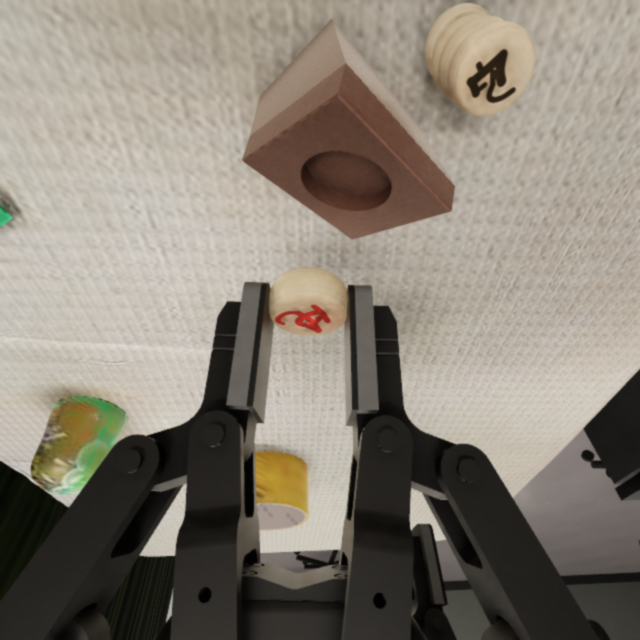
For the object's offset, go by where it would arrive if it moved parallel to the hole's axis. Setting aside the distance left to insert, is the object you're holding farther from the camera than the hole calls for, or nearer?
Farther
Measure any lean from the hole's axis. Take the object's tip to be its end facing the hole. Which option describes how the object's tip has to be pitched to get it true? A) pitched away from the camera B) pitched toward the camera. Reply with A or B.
B
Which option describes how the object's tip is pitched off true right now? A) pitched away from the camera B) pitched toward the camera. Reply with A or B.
A
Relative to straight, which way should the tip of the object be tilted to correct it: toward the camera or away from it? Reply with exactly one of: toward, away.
toward
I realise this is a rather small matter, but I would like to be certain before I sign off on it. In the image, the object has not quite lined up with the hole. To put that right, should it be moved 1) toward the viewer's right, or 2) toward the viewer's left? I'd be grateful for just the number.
1
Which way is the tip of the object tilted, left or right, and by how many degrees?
Left, 9 degrees
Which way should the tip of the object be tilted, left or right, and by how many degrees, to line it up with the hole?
Right, 9 degrees
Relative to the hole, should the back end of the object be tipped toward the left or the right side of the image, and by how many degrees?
Toward the left side, 9 degrees
